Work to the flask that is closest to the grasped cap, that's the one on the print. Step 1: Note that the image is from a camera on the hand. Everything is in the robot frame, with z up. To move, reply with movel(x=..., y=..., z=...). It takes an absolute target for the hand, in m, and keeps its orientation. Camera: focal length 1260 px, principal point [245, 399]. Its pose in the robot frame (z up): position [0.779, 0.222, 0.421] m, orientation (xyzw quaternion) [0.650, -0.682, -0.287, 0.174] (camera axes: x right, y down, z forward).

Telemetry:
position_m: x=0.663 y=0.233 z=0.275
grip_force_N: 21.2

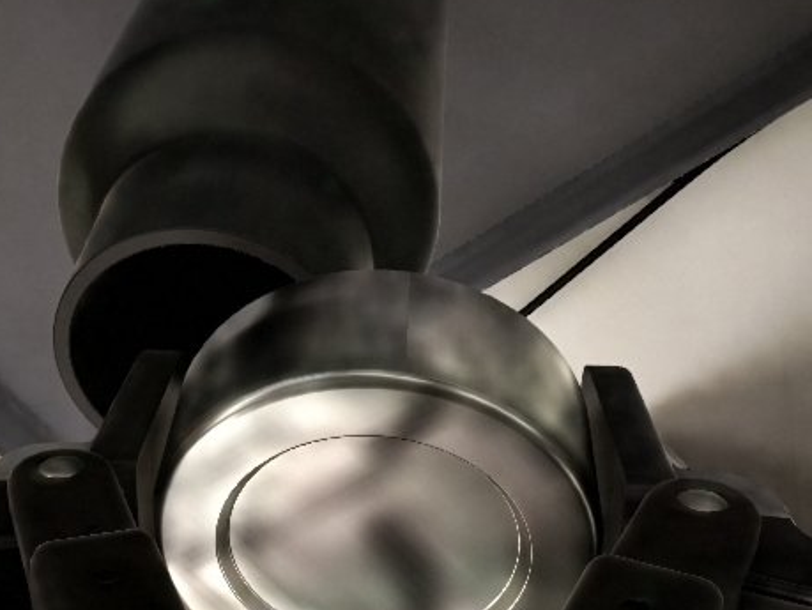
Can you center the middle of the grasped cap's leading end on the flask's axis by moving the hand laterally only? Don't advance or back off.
movel(x=0.661, y=0.262, z=0.275)
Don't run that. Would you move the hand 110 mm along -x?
movel(x=0.553, y=0.233, z=0.275)
